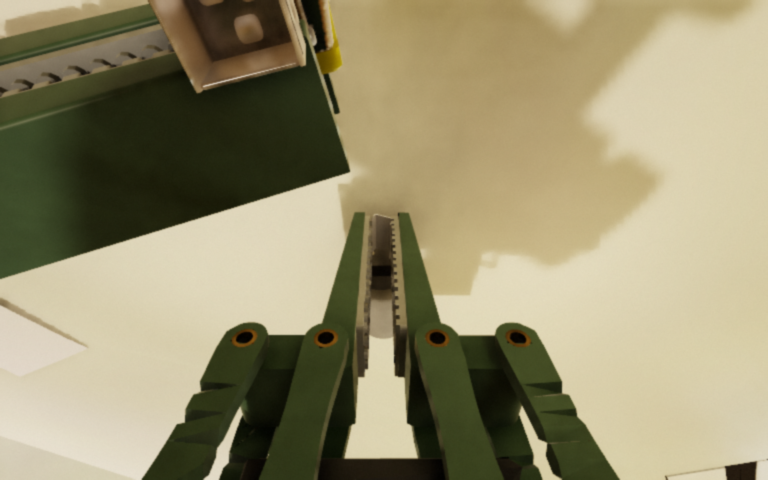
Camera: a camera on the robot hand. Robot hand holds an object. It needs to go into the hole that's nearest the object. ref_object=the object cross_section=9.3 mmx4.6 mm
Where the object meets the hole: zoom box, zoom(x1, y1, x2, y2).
zoom(320, 190, 420, 290)
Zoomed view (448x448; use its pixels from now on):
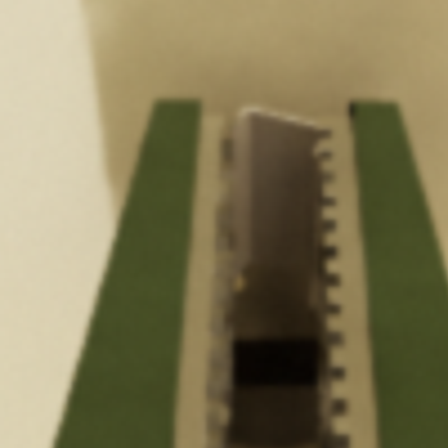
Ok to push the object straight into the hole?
No. Tilt the object's back end 2 deg left, pivoting on its leading end. Turn it 23 deg counterclockwise, as seen from its back end. Move the object 8.2 mm towards the camera. Then slide it straight in.
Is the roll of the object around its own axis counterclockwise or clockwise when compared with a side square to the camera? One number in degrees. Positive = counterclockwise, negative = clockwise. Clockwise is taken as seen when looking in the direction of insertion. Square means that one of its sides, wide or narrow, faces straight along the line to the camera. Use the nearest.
-23
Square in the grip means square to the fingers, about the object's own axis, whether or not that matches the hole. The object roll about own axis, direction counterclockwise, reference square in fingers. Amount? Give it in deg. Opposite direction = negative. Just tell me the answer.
-23
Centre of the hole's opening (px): [276, 362]
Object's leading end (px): [279, 282]
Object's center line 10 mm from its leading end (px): [279, 207]
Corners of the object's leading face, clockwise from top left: [247, 257], [329, 281], [312, 308], [229, 284]
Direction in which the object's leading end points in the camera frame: [-0.01, 0.77, 0.63]
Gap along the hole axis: 3.3 mm
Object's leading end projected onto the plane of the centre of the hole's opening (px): [280, 306]
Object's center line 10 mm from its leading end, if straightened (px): [276, 208]
